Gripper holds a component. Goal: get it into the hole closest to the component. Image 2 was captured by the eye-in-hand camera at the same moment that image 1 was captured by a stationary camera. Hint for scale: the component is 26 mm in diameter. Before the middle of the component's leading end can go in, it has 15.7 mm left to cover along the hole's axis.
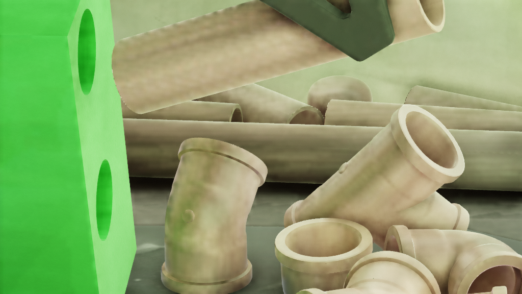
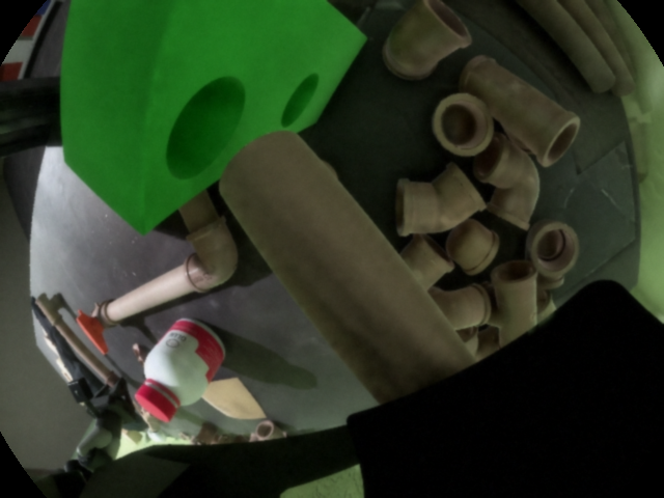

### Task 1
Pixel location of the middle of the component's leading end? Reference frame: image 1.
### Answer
(131, 76)

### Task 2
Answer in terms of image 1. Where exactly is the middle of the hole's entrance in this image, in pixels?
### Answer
(87, 52)

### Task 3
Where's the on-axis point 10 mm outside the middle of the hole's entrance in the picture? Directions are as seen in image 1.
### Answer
(116, 52)

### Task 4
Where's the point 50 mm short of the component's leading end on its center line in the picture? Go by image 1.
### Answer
(262, 39)

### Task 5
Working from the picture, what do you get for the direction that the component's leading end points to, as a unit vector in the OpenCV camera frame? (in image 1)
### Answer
[-0.88, 0.23, 0.41]

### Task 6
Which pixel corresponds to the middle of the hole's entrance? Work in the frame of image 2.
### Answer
(209, 129)

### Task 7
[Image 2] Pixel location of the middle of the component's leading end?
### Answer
(261, 167)

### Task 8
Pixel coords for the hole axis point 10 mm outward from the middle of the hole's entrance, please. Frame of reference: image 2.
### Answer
(238, 147)

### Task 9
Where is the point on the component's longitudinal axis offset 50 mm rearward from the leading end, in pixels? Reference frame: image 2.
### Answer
(381, 322)

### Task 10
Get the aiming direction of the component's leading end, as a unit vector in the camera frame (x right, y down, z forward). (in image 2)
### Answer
[-0.61, -0.78, 0.11]

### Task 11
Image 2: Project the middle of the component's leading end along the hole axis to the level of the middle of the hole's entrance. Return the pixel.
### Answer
(217, 140)

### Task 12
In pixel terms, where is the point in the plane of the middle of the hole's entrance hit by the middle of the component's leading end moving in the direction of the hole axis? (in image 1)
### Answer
(85, 75)

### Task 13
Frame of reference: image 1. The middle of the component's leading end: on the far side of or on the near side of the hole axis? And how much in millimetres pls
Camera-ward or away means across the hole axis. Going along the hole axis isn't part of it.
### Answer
Near side, 1.4 mm

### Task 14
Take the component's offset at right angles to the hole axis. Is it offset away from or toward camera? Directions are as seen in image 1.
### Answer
Toward

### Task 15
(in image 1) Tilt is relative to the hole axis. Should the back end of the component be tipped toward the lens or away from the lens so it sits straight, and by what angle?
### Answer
Away from the lens, 18°

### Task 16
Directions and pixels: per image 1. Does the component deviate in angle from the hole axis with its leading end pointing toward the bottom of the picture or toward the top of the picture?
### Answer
Down

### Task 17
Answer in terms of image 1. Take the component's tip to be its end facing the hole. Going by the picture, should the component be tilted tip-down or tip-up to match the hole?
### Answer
tip-up

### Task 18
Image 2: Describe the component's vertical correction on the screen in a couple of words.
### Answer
Move it up

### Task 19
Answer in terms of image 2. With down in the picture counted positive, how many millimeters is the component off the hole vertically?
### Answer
1.4 mm
